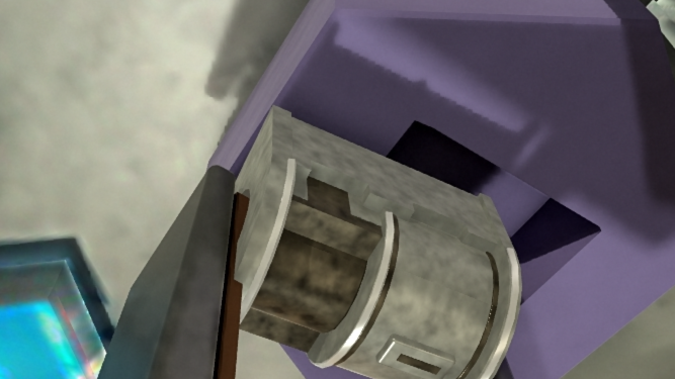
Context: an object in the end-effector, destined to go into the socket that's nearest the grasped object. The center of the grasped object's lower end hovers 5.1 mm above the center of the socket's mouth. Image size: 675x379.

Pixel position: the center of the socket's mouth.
(453, 240)
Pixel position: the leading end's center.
(342, 225)
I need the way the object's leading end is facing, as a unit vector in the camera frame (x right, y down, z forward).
[-0.01, -0.57, 0.82]
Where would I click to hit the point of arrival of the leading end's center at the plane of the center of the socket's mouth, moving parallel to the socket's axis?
(342, 207)
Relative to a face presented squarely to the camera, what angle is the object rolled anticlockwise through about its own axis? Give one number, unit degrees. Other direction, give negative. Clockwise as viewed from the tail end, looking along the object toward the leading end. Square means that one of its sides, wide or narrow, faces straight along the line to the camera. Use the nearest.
-34
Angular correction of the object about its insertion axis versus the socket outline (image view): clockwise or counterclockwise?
clockwise
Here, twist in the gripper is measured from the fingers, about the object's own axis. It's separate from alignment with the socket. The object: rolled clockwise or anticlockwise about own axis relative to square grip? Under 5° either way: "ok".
anticlockwise
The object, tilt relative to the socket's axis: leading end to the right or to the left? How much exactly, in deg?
left, 4°
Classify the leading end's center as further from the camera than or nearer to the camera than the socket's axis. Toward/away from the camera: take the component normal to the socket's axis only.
nearer
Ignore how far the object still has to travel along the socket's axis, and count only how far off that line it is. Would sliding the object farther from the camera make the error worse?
No
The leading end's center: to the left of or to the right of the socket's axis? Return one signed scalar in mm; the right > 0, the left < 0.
-17
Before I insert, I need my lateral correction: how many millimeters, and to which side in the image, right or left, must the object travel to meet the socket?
17 mm, right
